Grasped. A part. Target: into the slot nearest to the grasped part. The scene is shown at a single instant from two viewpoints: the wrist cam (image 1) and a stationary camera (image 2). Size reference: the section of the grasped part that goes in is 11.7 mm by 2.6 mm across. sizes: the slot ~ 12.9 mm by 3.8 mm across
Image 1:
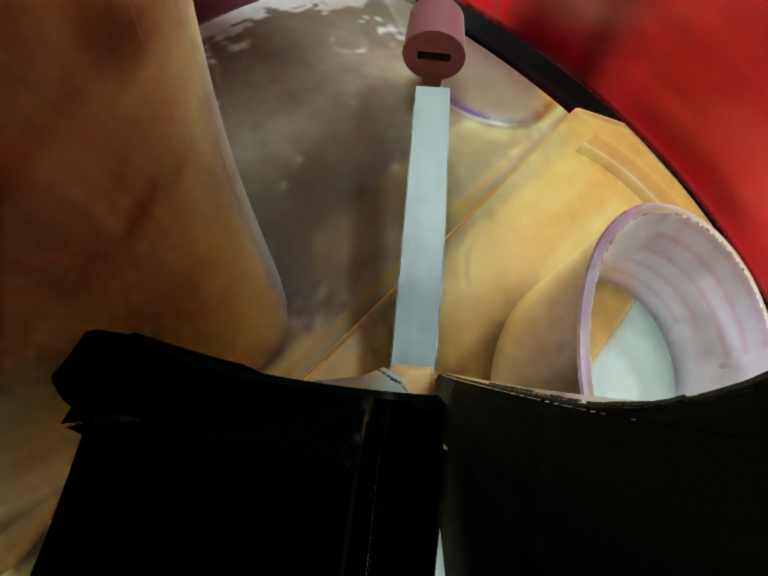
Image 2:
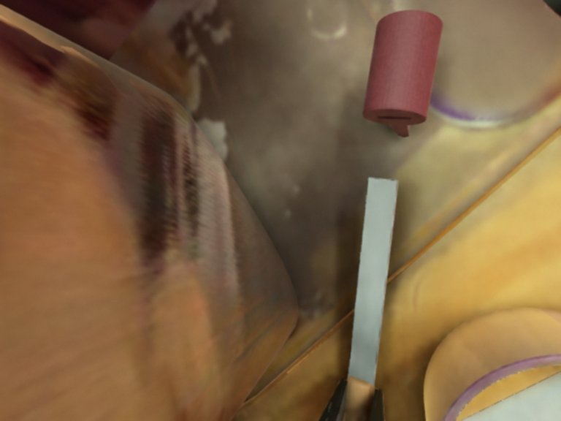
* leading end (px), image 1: (432, 88)
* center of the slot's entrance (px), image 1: (433, 56)
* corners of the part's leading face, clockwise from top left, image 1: (414, 85), (449, 87), (449, 92), (415, 90)
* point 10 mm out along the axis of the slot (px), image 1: (432, 70)
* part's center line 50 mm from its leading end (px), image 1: (424, 222)
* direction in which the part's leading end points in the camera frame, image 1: [0.10, -0.97, 0.20]
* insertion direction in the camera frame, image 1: [0.13, -0.93, 0.35]
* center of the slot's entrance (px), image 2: (393, 117)
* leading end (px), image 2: (383, 178)
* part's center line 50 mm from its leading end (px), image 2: (370, 296)
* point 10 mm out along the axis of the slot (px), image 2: (389, 142)
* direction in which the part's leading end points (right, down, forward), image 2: [0.06, -0.98, -0.19]
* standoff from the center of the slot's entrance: 24.6 mm
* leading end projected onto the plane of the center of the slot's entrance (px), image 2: (393, 116)
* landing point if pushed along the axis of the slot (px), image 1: (435, 52)
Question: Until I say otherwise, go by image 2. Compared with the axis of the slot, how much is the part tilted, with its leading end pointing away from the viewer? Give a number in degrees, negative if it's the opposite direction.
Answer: -9
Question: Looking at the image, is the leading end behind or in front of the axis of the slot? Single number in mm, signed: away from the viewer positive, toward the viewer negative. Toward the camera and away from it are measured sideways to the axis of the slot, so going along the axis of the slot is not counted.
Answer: -2.2
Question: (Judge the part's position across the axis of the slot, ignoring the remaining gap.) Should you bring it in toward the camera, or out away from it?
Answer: Out away from it
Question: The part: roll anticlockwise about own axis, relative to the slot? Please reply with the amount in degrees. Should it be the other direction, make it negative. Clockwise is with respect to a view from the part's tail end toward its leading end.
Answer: +2
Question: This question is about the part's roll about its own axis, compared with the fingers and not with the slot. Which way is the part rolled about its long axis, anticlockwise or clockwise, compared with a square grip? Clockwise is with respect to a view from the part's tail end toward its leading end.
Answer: anticlockwise
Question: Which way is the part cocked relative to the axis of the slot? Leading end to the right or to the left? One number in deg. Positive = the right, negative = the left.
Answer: -3
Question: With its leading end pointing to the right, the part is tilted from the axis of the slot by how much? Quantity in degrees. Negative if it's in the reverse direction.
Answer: -3
